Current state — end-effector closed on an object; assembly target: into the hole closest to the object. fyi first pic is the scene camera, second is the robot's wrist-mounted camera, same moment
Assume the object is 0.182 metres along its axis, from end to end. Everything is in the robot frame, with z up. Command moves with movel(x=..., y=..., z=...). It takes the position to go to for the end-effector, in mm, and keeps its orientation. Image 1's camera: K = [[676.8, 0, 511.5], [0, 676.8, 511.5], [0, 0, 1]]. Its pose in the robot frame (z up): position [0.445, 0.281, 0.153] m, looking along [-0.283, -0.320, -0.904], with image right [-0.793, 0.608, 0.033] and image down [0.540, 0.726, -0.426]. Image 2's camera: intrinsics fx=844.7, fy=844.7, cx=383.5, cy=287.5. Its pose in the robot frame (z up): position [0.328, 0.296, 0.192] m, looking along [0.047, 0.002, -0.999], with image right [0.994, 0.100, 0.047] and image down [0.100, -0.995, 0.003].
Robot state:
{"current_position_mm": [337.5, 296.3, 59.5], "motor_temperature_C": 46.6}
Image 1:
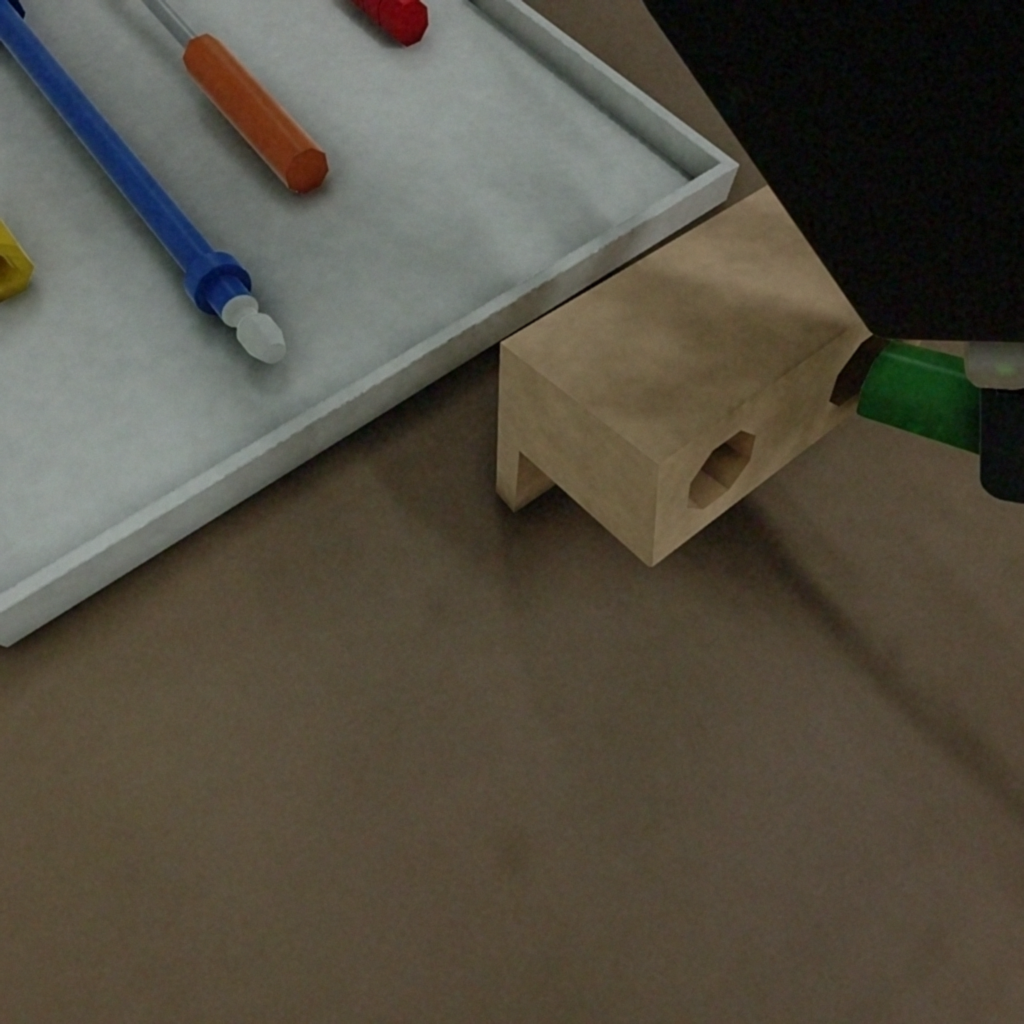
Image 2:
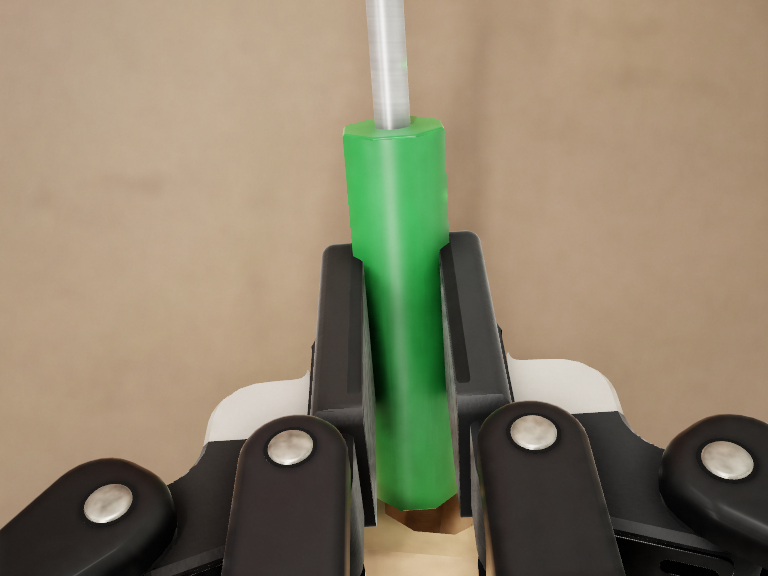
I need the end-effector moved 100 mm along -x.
movel(x=237.5, y=296.3, z=59.5)
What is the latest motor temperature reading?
46.6 C
